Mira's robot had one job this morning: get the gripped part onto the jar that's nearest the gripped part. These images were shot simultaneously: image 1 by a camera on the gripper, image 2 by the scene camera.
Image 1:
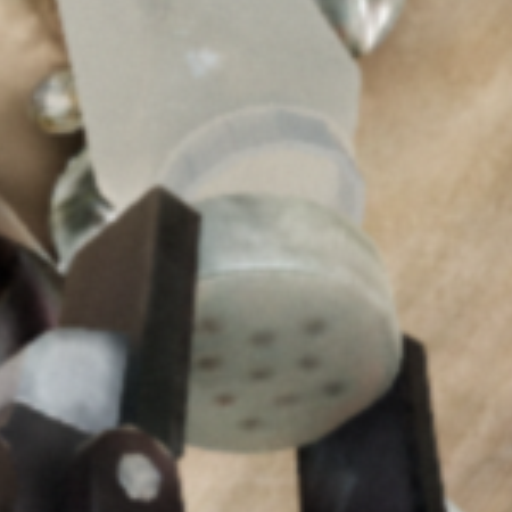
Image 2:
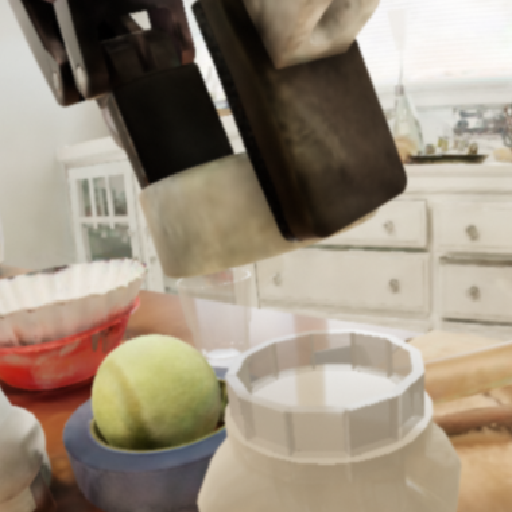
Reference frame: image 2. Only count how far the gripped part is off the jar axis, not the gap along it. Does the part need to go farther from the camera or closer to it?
Closer to the camera, by 8.7 mm.

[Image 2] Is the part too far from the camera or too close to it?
Too far from the camera, by 8.7 mm.

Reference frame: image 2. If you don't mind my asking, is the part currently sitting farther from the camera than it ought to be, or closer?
farther

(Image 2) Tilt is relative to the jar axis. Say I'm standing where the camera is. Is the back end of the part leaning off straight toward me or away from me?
Away

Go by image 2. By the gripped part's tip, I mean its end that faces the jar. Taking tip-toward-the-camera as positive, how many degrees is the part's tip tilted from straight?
3 degrees

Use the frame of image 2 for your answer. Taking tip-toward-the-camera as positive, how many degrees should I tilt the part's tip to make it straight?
-3 degrees

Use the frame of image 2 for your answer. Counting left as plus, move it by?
-7.7 mm

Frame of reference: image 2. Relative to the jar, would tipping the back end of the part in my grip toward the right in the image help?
Yes

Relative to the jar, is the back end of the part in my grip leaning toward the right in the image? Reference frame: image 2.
No
